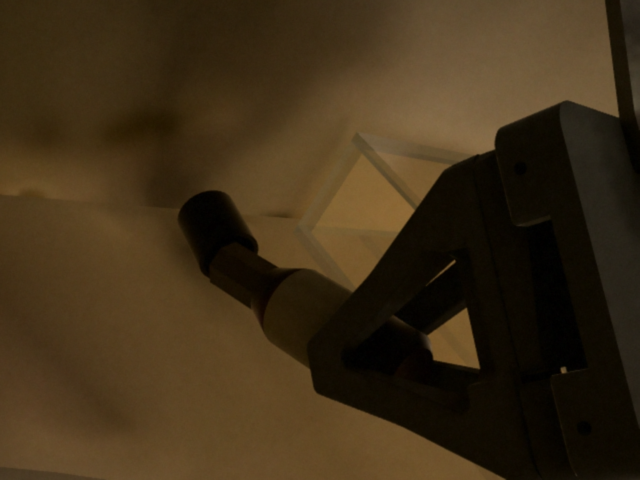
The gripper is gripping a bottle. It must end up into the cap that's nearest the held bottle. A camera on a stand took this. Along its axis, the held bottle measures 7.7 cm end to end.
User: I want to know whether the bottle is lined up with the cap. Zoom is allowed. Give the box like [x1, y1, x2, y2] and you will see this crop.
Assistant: [120, 160, 390, 430]
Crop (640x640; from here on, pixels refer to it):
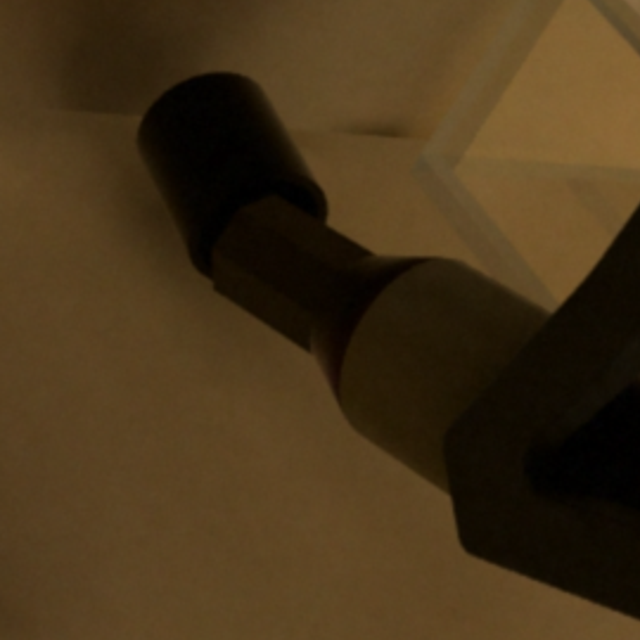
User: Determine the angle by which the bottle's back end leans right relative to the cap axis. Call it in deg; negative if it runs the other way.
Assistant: 21
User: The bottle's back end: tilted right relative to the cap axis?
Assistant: yes
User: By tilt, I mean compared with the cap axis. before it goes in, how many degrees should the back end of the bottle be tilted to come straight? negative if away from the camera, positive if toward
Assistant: -4°
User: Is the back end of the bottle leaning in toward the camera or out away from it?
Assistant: toward
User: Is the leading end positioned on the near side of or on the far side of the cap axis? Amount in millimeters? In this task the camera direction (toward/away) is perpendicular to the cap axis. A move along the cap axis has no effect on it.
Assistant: near side, 4.6 mm
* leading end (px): (257, 250)
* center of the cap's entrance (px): (259, 229)
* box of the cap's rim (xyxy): [199, 180, 317, 276]
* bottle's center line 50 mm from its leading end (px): (516, 413)
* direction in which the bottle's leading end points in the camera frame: [-0.70, -0.38, 0.61]
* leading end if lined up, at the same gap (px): (278, 264)
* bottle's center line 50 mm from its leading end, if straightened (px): (403, 523)
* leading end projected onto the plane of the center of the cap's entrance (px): (238, 214)
